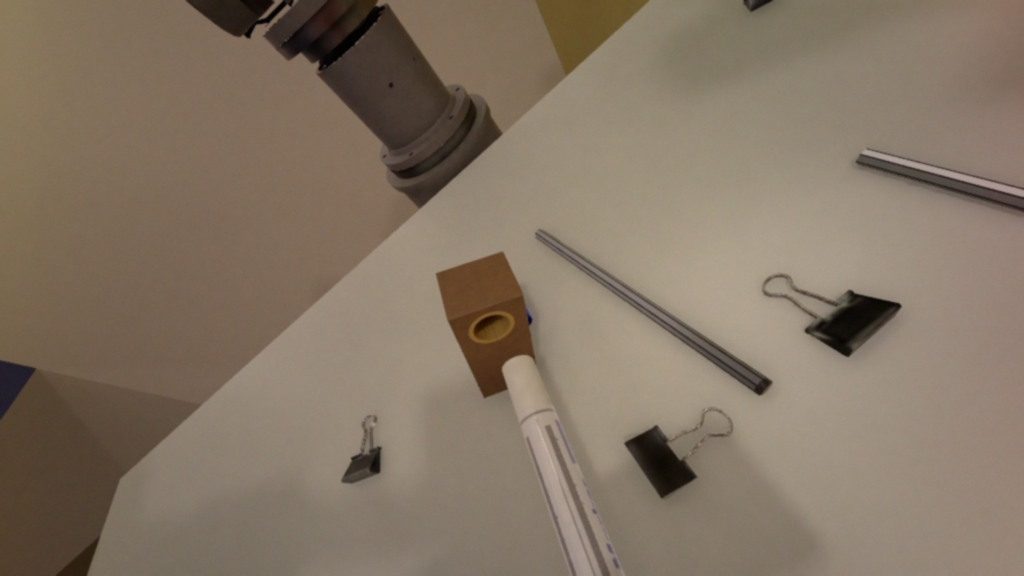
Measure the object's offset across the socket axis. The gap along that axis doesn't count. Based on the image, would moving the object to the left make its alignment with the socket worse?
No
